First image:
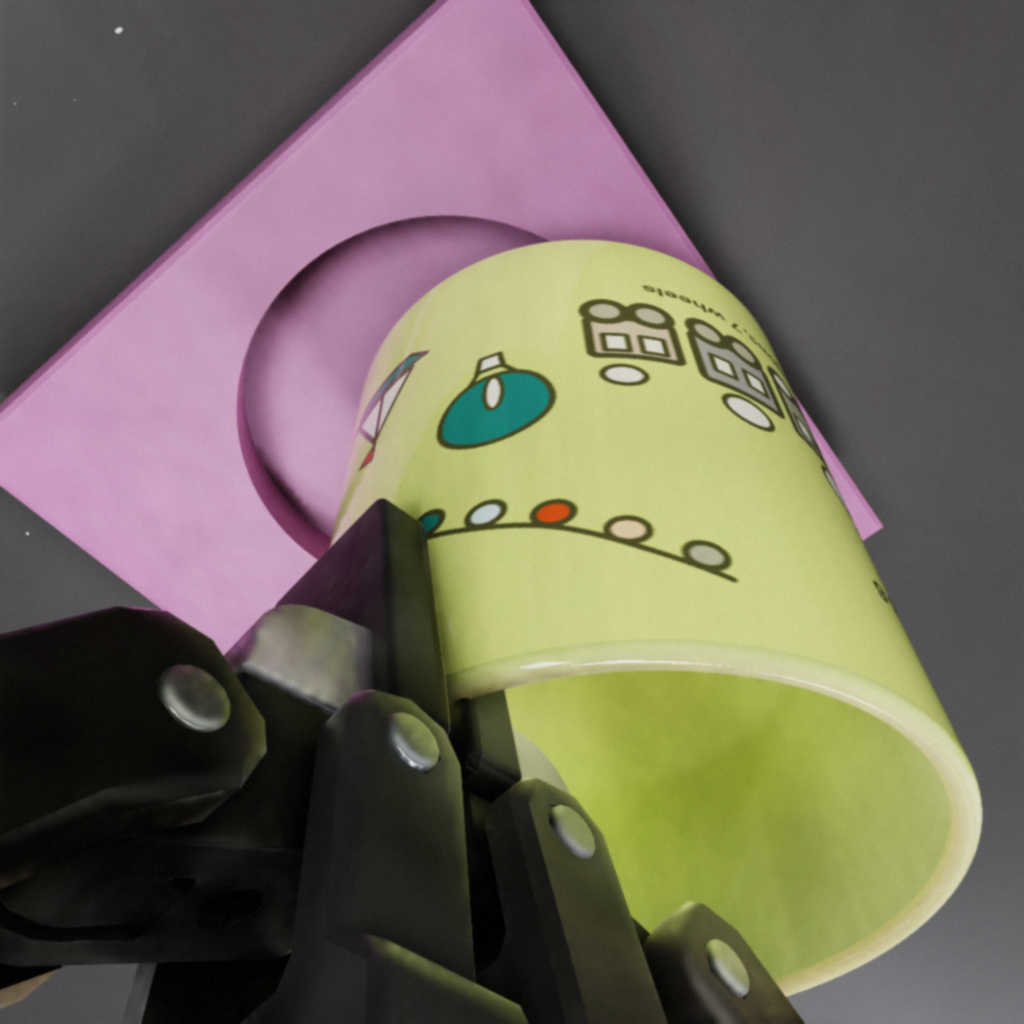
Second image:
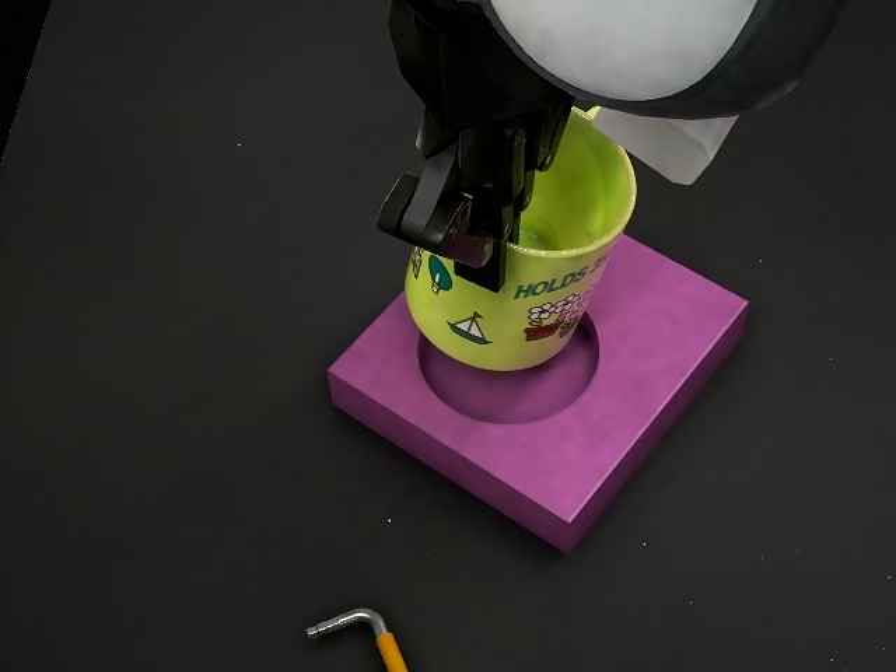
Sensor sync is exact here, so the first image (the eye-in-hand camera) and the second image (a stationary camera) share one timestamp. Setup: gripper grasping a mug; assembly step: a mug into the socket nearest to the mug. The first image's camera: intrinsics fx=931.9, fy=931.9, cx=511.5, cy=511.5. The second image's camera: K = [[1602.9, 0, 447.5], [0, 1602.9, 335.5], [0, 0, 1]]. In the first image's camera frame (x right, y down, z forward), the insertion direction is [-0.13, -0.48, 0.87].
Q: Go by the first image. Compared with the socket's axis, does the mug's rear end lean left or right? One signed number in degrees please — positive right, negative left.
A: -9
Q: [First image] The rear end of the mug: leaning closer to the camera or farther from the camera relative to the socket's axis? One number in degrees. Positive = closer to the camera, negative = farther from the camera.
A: -9
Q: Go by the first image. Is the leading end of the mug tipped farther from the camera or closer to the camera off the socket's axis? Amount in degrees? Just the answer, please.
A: 9 degrees closer
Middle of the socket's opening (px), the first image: (448, 426)
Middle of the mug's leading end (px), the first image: (569, 434)
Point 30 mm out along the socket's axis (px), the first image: (461, 492)
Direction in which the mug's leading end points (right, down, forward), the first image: [-0.02, -0.64, 0.77]
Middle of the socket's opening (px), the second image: (508, 347)
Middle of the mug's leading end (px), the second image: (492, 296)
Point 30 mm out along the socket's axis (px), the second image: (508, 309)
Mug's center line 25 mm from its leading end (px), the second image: (503, 266)
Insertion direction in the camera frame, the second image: [0.03, 0.59, 0.81]
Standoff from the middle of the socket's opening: 10 mm
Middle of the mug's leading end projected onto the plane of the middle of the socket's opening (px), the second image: (492, 309)
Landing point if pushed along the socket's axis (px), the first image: (560, 414)
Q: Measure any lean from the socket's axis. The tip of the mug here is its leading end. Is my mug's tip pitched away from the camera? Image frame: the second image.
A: Yes.
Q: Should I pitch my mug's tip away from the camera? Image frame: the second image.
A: No.
